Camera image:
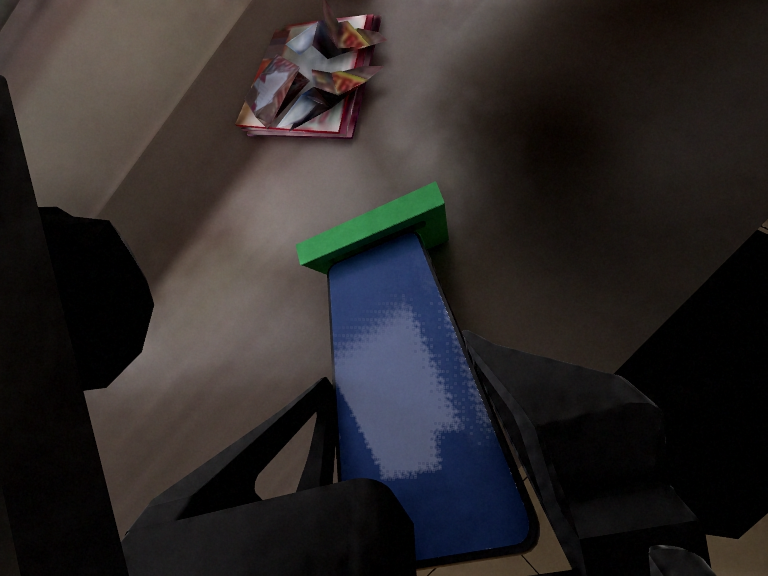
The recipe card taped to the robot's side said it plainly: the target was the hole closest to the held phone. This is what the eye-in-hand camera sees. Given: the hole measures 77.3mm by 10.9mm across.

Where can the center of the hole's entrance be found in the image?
(375, 243)
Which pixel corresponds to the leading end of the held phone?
(372, 249)
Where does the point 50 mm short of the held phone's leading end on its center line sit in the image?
(383, 304)
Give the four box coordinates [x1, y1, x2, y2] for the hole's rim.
[327, 221, 425, 263]
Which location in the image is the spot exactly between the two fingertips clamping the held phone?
(395, 364)
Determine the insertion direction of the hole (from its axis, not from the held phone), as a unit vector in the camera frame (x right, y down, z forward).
[-0.29, -0.93, 0.23]
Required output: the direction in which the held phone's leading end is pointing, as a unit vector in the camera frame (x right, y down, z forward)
[-0.17, -0.78, 0.61]
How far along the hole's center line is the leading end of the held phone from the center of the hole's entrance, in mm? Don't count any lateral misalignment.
1.7 mm
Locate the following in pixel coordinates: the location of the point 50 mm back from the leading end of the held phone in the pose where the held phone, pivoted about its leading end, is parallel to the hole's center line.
(391, 313)
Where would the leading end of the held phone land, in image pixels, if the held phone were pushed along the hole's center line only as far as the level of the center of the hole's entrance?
(371, 247)
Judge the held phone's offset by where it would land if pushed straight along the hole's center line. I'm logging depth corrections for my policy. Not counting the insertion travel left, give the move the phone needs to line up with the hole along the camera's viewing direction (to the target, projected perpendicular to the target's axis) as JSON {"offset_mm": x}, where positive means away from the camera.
{"offset_mm": -4.6}
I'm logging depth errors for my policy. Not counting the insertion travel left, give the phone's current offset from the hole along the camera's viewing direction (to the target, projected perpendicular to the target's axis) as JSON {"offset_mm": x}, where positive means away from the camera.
{"offset_mm": 4.6}
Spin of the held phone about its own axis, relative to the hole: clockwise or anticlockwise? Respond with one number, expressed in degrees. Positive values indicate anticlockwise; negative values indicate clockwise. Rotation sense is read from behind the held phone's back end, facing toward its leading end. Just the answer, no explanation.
-1
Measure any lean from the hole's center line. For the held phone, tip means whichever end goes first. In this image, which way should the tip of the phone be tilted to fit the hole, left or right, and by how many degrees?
Left, 3 degrees
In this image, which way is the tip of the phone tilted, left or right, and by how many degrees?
Right, 3 degrees
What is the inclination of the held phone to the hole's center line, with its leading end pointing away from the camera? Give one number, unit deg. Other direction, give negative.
24
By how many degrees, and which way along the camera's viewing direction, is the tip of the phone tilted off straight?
24° away from the camera
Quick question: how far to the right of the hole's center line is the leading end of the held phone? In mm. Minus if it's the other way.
-3.9
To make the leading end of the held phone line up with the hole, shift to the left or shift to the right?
right
